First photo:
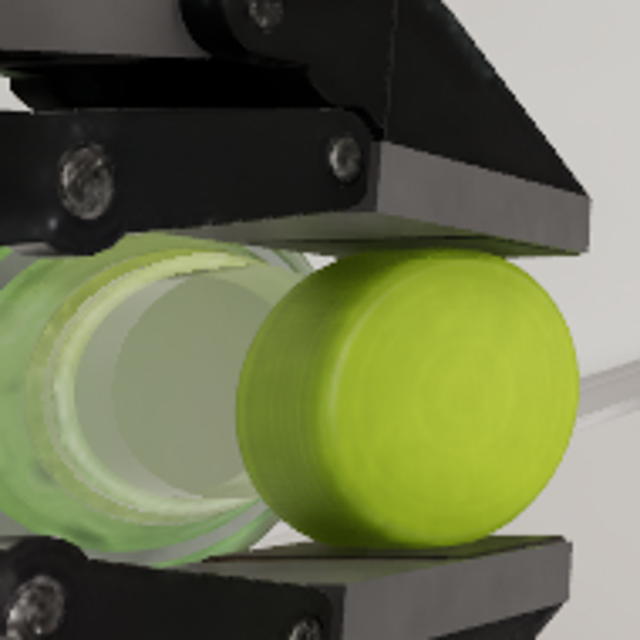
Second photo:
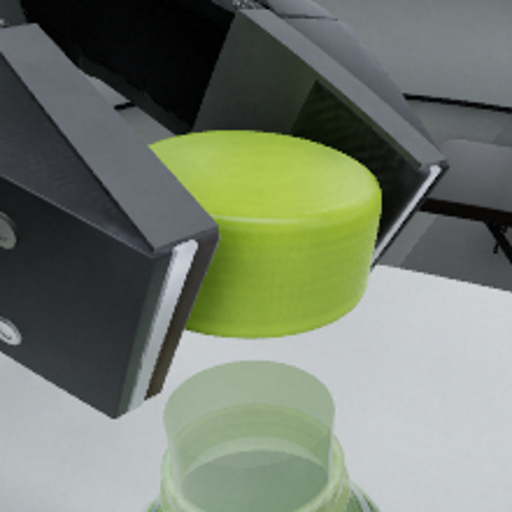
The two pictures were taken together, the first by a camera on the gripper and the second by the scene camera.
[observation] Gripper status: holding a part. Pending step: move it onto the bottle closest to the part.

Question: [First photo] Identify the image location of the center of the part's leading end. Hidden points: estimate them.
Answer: [385, 397]

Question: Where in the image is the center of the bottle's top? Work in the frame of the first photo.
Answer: [248, 380]

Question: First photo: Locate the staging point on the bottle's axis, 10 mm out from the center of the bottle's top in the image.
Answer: [289, 377]

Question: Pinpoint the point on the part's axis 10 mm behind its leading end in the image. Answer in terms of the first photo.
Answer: [450, 396]

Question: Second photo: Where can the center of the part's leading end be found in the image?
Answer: [242, 262]

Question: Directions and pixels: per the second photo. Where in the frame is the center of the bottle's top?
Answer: [248, 407]

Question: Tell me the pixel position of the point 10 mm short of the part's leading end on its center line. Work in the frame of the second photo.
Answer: [248, 184]

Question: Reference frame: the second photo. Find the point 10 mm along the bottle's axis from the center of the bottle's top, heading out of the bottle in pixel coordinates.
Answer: [244, 349]

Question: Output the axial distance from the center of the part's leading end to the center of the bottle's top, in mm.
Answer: 25 mm

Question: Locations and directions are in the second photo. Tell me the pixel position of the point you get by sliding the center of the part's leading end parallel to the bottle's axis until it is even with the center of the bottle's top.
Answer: [252, 423]

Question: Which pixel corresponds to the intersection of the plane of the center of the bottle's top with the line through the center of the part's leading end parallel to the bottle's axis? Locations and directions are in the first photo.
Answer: [277, 401]

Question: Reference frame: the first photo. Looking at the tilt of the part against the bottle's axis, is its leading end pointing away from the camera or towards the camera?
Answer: Towards

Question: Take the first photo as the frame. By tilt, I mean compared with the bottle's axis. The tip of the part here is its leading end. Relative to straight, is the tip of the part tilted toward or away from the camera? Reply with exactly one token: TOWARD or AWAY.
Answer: TOWARD

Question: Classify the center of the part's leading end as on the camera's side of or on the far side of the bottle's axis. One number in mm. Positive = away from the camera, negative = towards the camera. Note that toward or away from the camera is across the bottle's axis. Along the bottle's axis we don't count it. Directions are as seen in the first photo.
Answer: +3

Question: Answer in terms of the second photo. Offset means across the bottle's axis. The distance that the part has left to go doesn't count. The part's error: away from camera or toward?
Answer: Toward the camera.

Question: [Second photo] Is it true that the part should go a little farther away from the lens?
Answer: Yes

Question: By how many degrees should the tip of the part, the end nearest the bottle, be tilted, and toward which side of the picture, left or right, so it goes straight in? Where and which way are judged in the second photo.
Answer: 6° to the right

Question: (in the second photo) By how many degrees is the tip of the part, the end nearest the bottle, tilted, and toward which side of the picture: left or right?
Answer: 6° to the left
